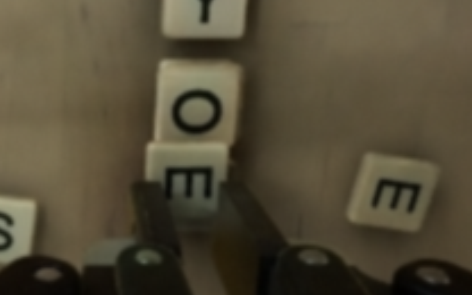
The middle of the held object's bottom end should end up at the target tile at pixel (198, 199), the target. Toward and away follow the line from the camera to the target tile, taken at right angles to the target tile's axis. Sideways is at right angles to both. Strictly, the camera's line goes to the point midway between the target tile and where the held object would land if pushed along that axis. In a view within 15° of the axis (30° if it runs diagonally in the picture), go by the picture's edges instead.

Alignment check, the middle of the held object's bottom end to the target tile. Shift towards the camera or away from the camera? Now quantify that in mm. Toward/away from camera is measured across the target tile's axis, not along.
9.3 mm away
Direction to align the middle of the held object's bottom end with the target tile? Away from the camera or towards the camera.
away
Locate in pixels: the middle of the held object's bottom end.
(184, 176)
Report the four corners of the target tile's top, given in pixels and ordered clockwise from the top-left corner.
(162, 163), (239, 164), (232, 233), (158, 232)
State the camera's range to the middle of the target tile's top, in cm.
18.1 cm
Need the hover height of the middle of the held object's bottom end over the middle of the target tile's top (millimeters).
5.4
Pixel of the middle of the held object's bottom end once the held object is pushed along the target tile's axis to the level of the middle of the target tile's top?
(180, 169)
